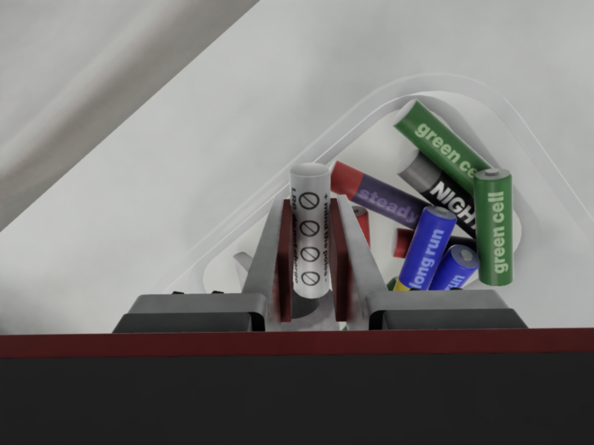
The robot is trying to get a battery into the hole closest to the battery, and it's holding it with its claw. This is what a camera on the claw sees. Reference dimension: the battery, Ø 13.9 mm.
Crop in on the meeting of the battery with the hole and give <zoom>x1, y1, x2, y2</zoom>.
<zoom>220, 160, 400, 340</zoom>
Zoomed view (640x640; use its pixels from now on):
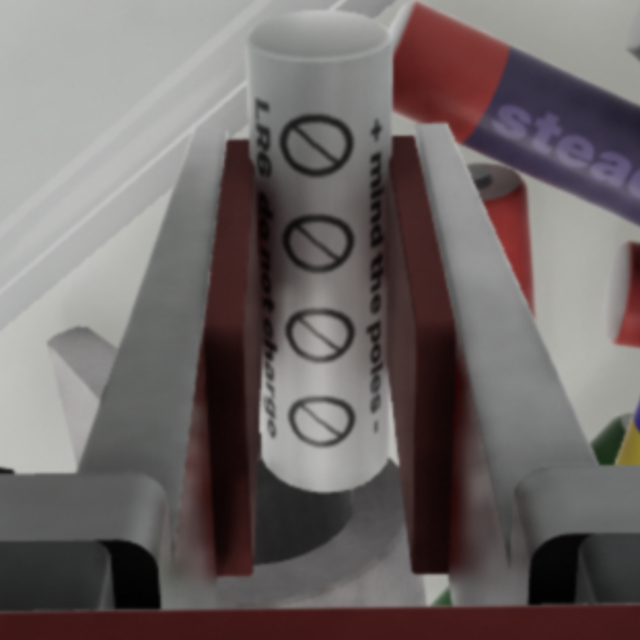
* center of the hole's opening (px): [267, 508]
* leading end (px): [325, 467]
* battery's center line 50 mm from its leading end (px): [318, 32]
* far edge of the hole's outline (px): [260, 459]
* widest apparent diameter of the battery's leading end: 115 px
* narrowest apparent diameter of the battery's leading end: 68 px
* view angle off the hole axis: 55.1°
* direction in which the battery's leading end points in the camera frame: [0.03, 0.90, 0.44]
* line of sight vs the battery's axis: 54.2°

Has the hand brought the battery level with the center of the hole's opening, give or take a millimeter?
no
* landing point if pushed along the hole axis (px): [331, 501]

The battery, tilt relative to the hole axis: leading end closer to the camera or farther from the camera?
farther

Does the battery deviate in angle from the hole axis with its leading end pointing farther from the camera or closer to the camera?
farther

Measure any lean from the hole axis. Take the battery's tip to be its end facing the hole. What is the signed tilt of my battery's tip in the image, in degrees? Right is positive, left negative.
-6.5°

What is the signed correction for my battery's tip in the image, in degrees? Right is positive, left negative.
6.5°

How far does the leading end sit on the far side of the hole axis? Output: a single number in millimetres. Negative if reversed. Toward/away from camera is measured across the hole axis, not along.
-0.8

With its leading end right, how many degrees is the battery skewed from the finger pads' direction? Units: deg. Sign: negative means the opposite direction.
0.2
